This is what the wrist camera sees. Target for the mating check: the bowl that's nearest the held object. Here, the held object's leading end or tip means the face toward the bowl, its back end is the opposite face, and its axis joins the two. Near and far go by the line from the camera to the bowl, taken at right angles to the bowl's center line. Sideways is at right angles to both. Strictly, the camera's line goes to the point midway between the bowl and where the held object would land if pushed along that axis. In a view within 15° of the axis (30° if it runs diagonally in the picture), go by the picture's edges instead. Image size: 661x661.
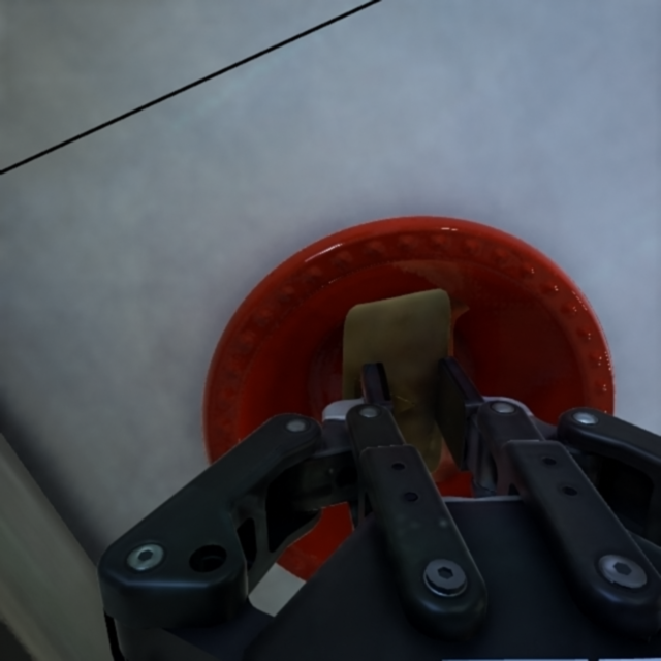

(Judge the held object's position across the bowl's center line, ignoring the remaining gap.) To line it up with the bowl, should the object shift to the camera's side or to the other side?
the other side

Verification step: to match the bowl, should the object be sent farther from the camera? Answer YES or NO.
YES

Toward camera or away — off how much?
20.6 mm toward the camera.

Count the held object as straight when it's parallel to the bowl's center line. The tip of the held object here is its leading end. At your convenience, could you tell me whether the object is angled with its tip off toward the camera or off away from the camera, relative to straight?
Toward

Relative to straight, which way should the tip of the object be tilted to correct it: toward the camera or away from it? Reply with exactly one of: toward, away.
away
